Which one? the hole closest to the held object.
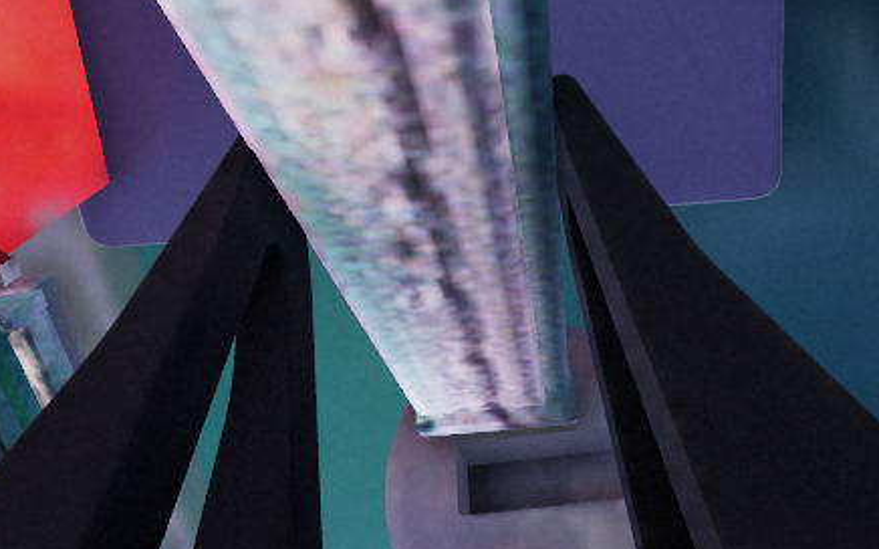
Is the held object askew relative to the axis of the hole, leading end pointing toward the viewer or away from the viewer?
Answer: Away
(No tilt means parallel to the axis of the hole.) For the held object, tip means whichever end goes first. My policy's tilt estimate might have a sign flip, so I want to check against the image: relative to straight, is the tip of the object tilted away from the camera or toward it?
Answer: The tip is tilted away from the camera.
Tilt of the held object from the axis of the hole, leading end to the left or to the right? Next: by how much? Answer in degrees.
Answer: Left, 0.9 degrees
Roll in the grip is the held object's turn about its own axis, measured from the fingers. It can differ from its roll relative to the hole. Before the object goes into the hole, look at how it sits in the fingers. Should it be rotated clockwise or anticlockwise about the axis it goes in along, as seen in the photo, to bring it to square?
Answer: It should be rotated anticlockwise.
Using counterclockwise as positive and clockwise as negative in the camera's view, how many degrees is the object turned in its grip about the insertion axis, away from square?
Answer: -2.2°
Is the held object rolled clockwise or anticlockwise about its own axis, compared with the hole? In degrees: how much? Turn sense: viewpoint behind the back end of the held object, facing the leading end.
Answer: Clockwise, 1.2 degrees
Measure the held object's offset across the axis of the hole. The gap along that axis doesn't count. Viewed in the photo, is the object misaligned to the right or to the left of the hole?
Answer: Left
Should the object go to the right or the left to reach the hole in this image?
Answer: The right
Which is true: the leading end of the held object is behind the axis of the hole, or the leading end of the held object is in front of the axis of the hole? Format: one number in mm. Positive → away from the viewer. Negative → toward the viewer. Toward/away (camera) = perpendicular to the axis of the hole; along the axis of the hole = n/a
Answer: 16.5
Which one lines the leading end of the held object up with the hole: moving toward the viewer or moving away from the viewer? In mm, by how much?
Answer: Toward, 16.5 mm
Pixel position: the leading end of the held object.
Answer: [496, 402]
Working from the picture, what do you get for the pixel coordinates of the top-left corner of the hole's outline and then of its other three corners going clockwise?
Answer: [455, 444], [617, 425], [633, 498], [458, 516]
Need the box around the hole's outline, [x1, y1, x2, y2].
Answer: [455, 425, 633, 516]
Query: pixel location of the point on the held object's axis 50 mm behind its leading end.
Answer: [469, 318]
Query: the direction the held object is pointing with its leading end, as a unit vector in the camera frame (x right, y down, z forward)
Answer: [0.15, 0.63, 0.76]
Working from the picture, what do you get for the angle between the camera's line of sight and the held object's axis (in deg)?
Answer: 19.0 degrees
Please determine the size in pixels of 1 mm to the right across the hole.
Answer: 4.0
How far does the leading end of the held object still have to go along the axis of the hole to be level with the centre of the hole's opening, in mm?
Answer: 7.4 mm
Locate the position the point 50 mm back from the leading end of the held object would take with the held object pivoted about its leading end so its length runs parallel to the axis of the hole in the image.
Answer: [461, 307]
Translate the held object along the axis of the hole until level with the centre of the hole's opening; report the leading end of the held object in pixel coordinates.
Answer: [500, 413]
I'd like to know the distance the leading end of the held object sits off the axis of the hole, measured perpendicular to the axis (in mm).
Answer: 17.3 mm
